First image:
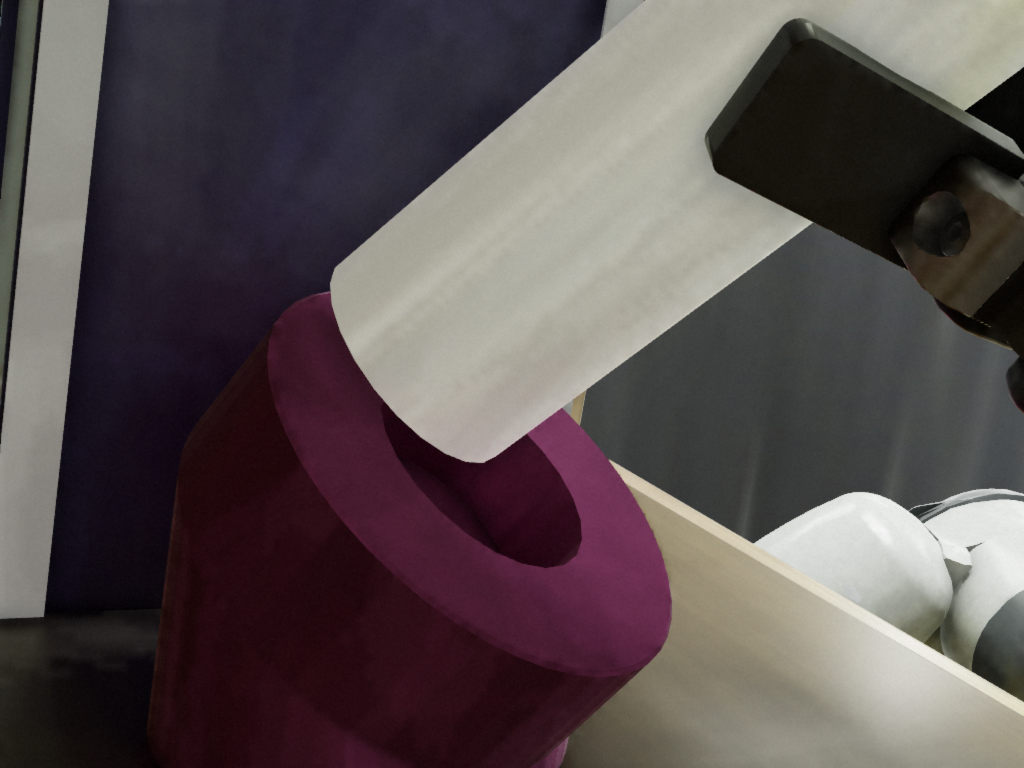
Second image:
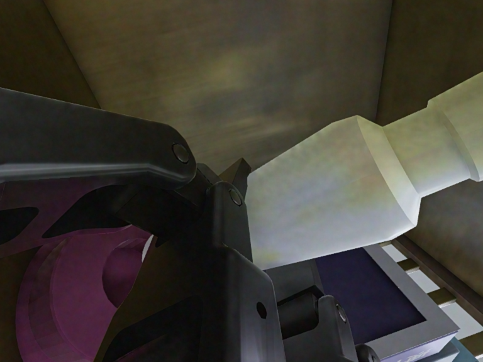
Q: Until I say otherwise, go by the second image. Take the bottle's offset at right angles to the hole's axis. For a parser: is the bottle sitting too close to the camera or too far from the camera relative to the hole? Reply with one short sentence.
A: It is too far from the camera.
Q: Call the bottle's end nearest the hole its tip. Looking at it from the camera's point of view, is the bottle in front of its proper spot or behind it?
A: behind
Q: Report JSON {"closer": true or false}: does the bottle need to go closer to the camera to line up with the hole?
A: {"closer": true}
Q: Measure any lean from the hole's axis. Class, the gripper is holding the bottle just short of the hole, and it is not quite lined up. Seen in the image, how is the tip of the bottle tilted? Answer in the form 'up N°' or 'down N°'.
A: up 2°
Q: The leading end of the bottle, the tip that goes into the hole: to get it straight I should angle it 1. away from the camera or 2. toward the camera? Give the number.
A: 2
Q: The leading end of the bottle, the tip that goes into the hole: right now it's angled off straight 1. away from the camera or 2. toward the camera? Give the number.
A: 1
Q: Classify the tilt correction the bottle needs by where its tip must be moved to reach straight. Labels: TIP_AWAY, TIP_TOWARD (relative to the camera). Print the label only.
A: TIP_TOWARD
